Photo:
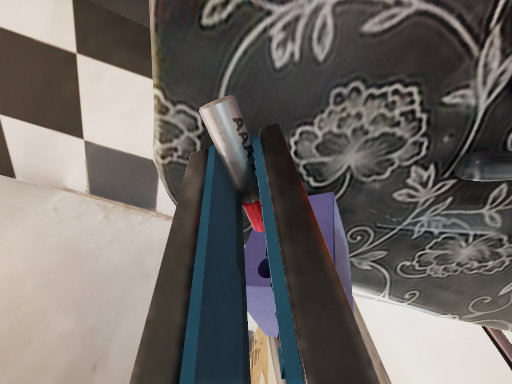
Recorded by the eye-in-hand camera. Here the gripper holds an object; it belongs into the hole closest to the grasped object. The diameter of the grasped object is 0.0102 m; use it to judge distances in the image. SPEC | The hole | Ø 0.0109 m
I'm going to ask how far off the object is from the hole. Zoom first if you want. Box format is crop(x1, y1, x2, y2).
crop(160, 110, 380, 330)
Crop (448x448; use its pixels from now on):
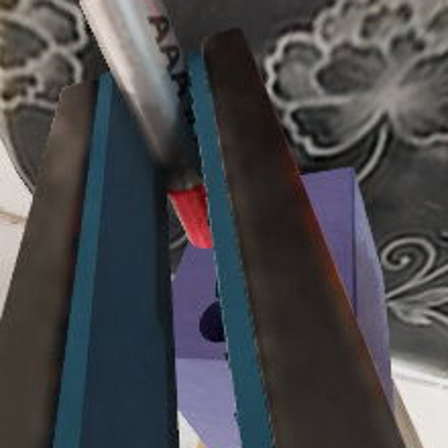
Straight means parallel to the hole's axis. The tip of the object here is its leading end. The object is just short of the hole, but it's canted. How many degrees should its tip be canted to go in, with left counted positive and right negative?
-3.1°
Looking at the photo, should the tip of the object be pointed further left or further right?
It should be pointed further right.
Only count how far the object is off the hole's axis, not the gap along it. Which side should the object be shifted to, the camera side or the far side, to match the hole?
The far side, 3 mm.
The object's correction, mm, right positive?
-7 mm
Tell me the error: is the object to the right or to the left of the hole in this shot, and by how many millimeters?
To the right, 7 millimeters
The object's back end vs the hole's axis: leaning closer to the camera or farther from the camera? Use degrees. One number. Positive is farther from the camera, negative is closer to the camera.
-2.5
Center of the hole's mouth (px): [223, 319]
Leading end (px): [217, 233]
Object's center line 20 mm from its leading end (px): [179, 140]
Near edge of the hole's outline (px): [232, 338]
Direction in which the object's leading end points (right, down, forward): [0.33, 0.81, 0.48]
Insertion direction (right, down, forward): [0.39, 0.81, 0.44]
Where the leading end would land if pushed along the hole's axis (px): [257, 312]
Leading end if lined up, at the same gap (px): [180, 243]
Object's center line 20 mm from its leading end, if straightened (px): [171, 141]
